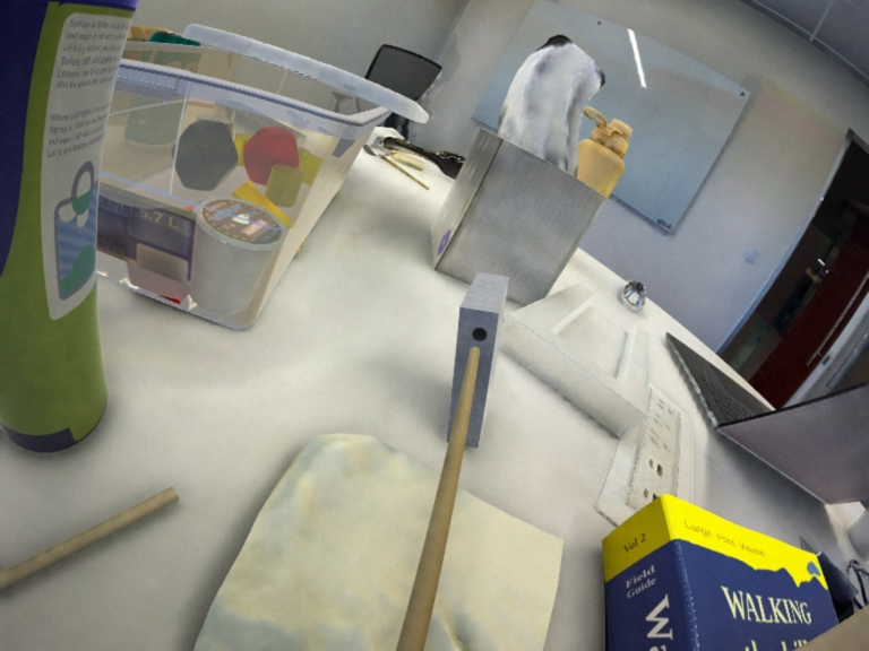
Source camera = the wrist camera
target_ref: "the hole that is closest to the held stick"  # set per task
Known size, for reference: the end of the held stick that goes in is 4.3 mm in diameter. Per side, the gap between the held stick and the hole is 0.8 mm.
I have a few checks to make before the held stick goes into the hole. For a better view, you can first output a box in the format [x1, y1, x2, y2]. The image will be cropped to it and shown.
[430, 280, 550, 400]
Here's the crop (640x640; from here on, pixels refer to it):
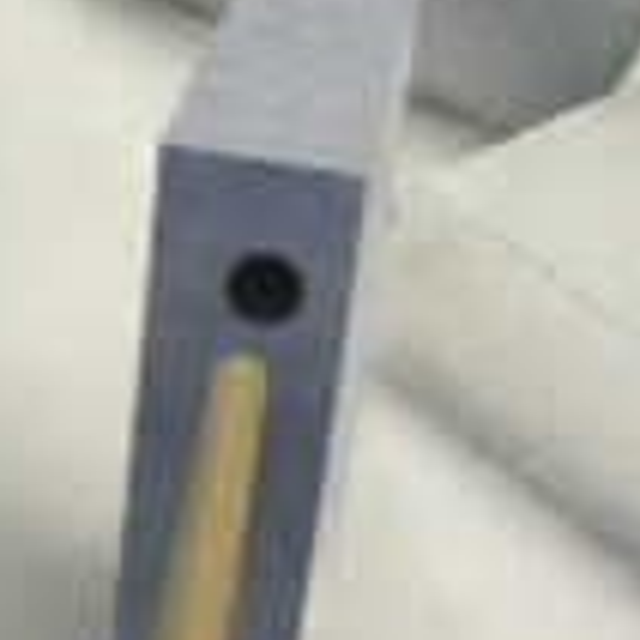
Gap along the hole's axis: 10.4 mm
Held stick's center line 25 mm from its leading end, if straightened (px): (172, 567)
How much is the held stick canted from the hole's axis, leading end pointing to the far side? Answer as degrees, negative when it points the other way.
-5
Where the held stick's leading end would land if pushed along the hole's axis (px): (262, 309)
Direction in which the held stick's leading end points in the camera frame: [0.19, -0.51, 0.84]
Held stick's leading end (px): (240, 374)
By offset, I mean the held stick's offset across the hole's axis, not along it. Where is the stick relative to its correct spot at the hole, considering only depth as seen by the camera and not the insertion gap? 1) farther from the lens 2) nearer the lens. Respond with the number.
1
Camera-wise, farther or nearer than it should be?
Farther
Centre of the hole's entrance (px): (264, 289)
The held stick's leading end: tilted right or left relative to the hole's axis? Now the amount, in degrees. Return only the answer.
Left, 5°
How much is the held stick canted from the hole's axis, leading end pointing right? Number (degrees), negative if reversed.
-5
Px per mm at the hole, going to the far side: 11.9
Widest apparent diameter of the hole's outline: 80 px
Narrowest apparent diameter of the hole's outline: 71 px
